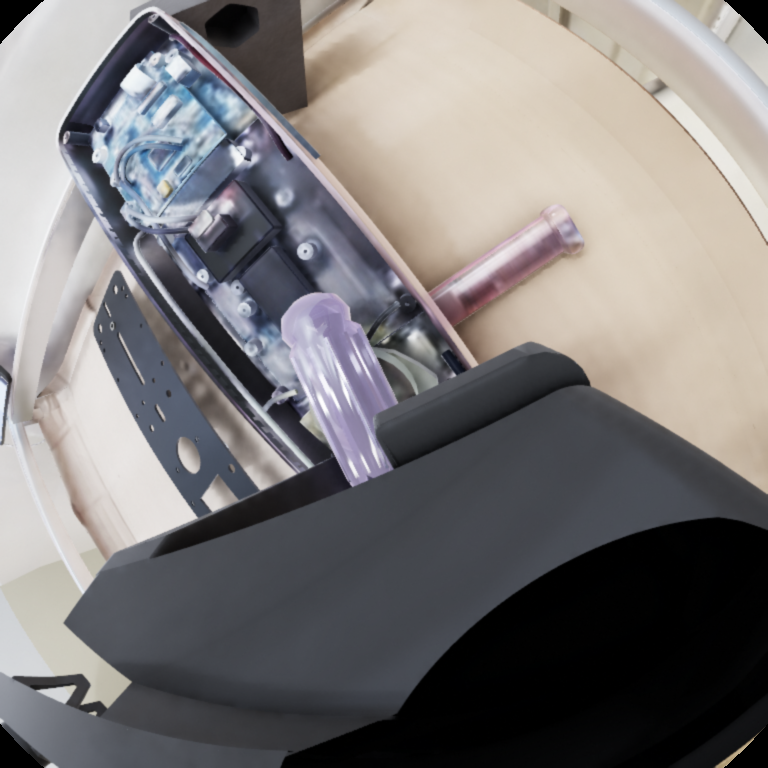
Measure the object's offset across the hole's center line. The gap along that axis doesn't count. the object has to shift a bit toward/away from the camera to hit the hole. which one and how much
toward, 7 mm
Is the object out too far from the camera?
Yes
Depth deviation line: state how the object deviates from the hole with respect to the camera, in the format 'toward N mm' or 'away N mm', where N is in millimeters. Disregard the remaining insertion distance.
away 7 mm
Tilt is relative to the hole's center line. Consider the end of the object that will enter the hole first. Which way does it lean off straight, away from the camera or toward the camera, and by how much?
Away from the camera, 2°
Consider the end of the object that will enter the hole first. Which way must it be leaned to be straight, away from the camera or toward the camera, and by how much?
Toward the camera, 2°
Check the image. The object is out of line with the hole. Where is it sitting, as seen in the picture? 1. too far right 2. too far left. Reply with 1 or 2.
2
